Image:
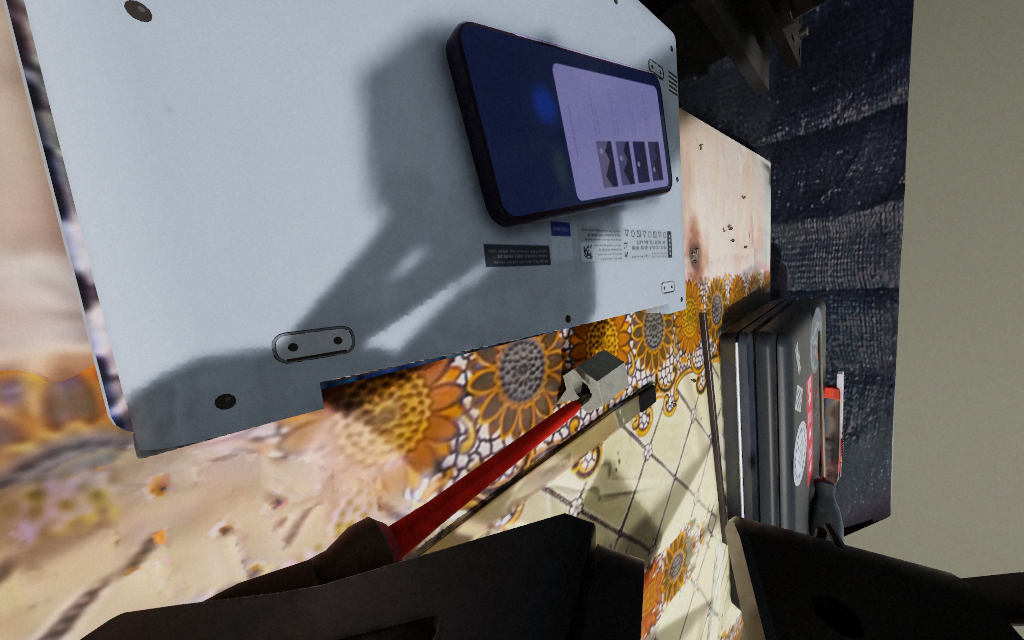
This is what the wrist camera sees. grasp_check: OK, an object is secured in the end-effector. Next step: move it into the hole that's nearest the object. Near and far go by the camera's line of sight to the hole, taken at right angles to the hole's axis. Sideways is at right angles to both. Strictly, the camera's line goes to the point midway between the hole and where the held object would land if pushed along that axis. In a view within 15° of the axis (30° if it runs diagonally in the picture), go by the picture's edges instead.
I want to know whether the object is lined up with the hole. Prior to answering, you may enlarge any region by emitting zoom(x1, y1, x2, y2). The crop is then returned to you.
zoom(540, 330, 660, 450)
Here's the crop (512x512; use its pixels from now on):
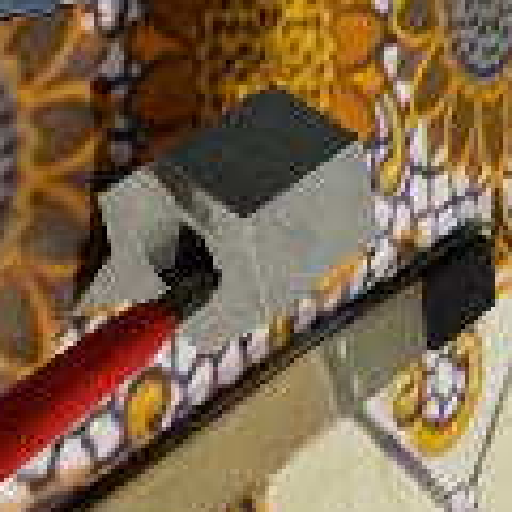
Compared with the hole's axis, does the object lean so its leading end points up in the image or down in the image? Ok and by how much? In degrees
1° down
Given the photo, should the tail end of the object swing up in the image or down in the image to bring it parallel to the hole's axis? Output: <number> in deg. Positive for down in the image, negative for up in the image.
+1
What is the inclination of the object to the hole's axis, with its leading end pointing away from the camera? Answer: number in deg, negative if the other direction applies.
+10
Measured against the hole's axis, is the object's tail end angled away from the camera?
no
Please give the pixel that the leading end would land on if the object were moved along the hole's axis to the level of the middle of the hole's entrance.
(241, 256)
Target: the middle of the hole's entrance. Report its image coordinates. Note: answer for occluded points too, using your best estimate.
(178, 256)
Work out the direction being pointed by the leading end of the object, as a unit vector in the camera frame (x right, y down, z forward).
[0.69, -0.19, 0.69]
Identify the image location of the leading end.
(220, 273)
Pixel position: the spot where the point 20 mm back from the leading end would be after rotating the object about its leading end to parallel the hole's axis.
(113, 351)
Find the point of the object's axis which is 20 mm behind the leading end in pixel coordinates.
(127, 337)
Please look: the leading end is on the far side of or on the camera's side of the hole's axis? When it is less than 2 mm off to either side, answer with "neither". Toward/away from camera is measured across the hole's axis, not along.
camera's side
